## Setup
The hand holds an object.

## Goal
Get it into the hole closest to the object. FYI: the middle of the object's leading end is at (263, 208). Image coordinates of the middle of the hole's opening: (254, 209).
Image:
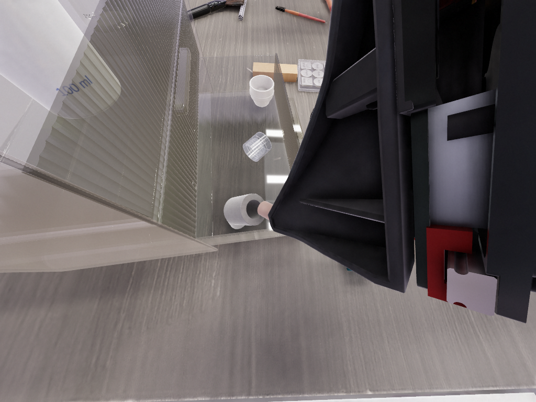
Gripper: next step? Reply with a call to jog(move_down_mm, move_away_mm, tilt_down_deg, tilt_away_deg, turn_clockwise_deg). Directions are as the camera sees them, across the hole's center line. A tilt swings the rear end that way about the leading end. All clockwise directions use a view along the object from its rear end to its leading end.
jog(0.4, 0.8, -25, -6, 0)

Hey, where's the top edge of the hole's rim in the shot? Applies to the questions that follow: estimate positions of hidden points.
(253, 199)

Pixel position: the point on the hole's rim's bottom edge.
(255, 219)

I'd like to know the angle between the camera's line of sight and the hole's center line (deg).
36

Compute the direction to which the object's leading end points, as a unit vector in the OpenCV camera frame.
[-0.70, -0.33, 0.63]

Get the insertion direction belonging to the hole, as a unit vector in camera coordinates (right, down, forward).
[-0.65, 0.09, 0.75]

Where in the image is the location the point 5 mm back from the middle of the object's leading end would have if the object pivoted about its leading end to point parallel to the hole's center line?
(267, 207)

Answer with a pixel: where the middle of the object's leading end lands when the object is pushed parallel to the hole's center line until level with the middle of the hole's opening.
(253, 208)
